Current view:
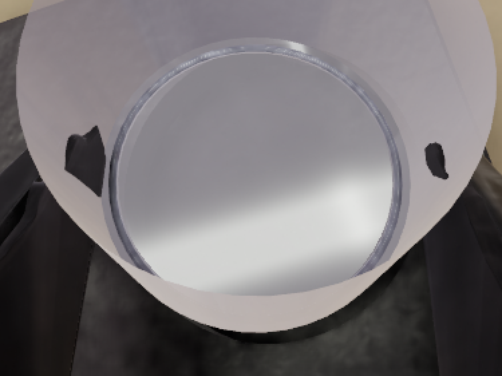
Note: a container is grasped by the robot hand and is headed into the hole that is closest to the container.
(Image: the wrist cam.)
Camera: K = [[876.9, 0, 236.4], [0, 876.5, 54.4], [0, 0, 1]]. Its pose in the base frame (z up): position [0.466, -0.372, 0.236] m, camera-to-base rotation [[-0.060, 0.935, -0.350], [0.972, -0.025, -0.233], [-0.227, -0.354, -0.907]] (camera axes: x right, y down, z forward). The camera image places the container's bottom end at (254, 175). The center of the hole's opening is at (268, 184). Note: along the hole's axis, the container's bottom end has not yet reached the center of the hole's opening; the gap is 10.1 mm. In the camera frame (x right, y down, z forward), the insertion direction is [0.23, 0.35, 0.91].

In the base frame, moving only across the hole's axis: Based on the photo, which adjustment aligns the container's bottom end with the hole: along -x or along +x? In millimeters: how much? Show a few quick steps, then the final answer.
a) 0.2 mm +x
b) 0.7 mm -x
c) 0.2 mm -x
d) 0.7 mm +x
Move right ≈ 0.3 mm, along [-0.06, 1.00, 0.00]
Move down in the image ≈ -0.7 mm, along [1.00, 0.06, 0.00]
x: 0.3 × -0.06 + -0.7 × 1.0 = -0.7 mm
=> b
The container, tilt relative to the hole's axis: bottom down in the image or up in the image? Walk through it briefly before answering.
Bottom at (254, 175)
30 mm back along its center line: (254, 104)
If it were straight, that would be at (211, 127)
The difference has a component of 21.7 px up in the image
At about 6.69 px/mm, that's 21.7 / 6.69 = 3.2 mm
Its tail end leans asin(3.2 / 30) = 6° that way, so its bottom points down in the image
=> down
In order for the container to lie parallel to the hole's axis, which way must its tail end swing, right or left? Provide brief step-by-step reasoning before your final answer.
Bottom at (254, 175)
30 mm back along its center line: (254, 104)
If it were straight, that would be at (211, 127)
The difference has a component of 42.5 px right
At about 6.82 px/mm, that's 42.5 / 6.82 = 6.2 mm
Its tail end leans asin(6.2 / 30) = 12° that way, so its bottom points left
=> left
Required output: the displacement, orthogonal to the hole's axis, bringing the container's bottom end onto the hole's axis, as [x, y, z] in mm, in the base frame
[-0.7, 0.3, 0.0]
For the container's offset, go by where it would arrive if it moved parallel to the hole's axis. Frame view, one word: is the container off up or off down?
down
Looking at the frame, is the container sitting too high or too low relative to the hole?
Too low
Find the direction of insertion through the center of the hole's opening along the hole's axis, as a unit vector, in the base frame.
[0.00, 0.00, -1.00]
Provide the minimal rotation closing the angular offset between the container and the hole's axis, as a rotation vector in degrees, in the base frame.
[12, 7, 0]
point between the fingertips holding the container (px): (255, 112)
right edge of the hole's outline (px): (422, 176)
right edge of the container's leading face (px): (408, 178)
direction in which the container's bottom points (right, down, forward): [0.02, 0.46, 0.89]
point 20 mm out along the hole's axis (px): (244, 157)
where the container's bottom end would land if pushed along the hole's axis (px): (266, 188)
